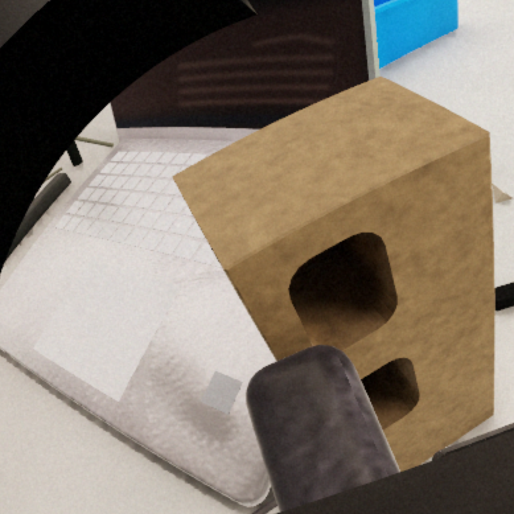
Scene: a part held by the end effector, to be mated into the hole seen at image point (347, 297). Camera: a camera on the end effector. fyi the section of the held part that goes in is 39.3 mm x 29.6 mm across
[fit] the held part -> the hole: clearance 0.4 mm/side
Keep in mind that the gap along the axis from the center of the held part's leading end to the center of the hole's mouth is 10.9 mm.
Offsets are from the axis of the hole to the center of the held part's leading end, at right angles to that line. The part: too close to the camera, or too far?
Too far
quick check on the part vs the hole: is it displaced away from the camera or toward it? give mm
away from the camera, 3.7 mm
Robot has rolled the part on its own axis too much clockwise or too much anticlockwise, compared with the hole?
anticlockwise
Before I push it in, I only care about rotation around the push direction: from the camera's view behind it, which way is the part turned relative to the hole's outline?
Counterclockwise
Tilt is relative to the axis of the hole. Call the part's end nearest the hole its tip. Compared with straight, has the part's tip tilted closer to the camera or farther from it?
Closer to the camera.
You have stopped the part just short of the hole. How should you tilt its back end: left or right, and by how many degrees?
Right, 12°
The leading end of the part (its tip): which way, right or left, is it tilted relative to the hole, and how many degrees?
Right, 12°
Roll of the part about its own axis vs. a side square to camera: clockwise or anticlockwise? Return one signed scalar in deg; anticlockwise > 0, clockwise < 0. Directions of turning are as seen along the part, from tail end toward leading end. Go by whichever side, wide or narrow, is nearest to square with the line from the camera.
7
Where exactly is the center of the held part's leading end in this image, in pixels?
(302, 377)
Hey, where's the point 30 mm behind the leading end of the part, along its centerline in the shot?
(337, 473)
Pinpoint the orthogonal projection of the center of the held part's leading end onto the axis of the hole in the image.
(366, 320)
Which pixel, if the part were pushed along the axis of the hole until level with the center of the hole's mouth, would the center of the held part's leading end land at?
(286, 352)
